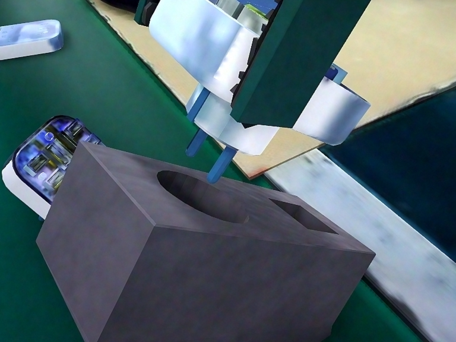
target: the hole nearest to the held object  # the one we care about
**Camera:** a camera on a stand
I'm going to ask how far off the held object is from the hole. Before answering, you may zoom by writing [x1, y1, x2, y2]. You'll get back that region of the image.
[110, 70, 300, 260]
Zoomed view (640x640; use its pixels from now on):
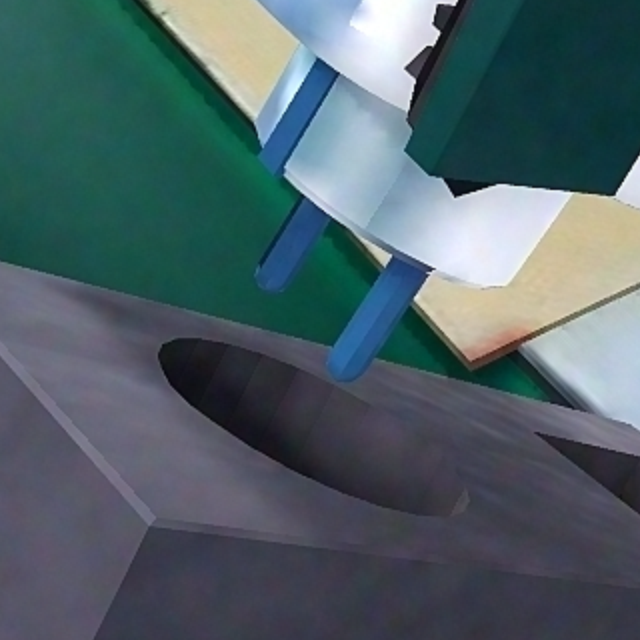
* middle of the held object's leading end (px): [299, 331]
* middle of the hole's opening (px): [316, 423]
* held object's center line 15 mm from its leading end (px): [363, 232]
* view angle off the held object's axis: 70°
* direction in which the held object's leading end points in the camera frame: [-0.53, 0.79, 0.31]
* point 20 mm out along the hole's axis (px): [394, 271]
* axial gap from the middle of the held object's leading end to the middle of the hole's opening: 6 mm
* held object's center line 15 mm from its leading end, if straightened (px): [354, 223]
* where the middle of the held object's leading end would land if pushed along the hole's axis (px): [279, 373]
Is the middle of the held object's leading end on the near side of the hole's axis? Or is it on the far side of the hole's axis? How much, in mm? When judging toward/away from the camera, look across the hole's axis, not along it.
13 mm to the far side
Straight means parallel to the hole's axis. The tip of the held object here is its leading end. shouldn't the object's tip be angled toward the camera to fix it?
yes
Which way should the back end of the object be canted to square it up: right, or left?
It should be canted left.
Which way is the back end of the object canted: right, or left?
It's canted right.
